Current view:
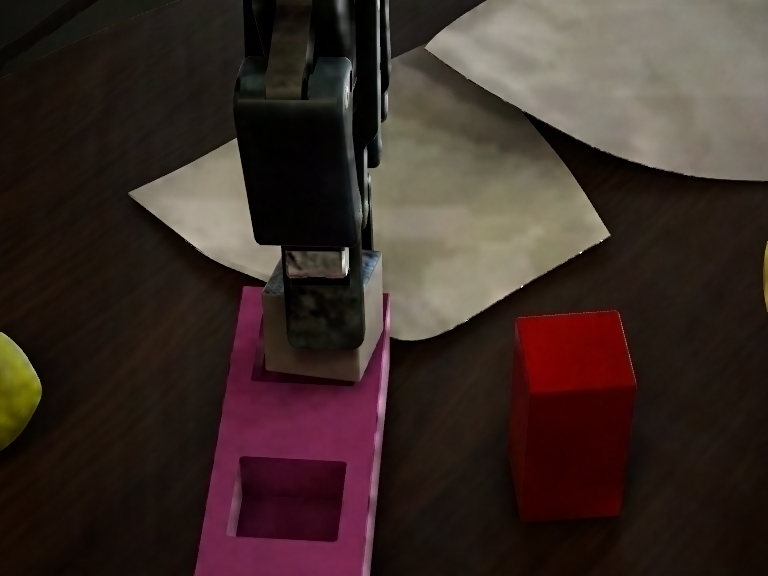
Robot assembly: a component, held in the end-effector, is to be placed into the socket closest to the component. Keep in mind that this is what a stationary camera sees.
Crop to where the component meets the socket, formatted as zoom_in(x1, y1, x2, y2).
zoom_in(150, 200, 440, 490)
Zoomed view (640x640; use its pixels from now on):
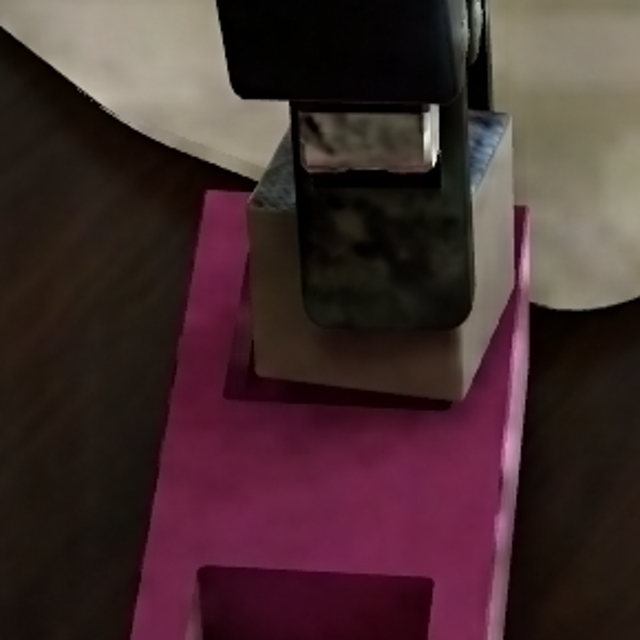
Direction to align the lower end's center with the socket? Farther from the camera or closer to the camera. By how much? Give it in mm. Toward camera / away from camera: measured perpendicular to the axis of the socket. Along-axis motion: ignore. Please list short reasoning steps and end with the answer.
Lower end at (386, 332), socket at (347, 327)
Gap along the axis ≈ 3.1 mm
Pushed straight in, it lands at (387, 348)
Its miss has a component of 22.3 px closer to the camera
Scale that way ≈ 5.41 px/mm
Offset = 22.3 / 5.41 = 4.1 mm
Answer: 4.1 mm farther
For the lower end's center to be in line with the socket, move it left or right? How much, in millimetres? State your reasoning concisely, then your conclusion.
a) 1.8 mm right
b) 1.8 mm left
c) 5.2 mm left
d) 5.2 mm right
Lower end at (386, 332), socket at (347, 327)
Gap along the axis ≈ 3.1 mm
Pushed straight in, it lands at (387, 348)
Its miss has a component of 38.9 px right
Scale that way ≈ 7.49 px/mm
Offset = 38.9 / 7.49 = 5.2 mm
Answer: c
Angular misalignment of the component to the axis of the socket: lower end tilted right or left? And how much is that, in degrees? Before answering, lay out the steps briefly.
Lower end at (386, 332)
10 mm back along its center line: (383, 271)
If it were straight, that would be at (385, 279)
The difference has a component of 2.0 px left
At about 7.62 px/mm, that's 2.0 / 7.62 = 0.3 mm
Its upper end leans asin(0.3 / 10) = 2° that way, so its lower end points right
Answer: 2° right
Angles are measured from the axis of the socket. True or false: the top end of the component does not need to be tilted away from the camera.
True
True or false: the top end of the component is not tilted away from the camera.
False
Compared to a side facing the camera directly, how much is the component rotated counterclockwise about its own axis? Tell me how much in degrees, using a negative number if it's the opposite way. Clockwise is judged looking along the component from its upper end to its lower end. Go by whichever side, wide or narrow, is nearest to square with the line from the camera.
-18
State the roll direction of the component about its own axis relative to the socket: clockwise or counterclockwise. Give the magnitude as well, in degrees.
10° clockwise
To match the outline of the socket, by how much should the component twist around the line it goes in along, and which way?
Anticlockwise, 10°.
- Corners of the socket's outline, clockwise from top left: (246, 246), (469, 257), (452, 411), (222, 399)
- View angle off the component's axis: 54°
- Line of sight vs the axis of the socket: 44°
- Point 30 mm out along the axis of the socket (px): (341, 166)
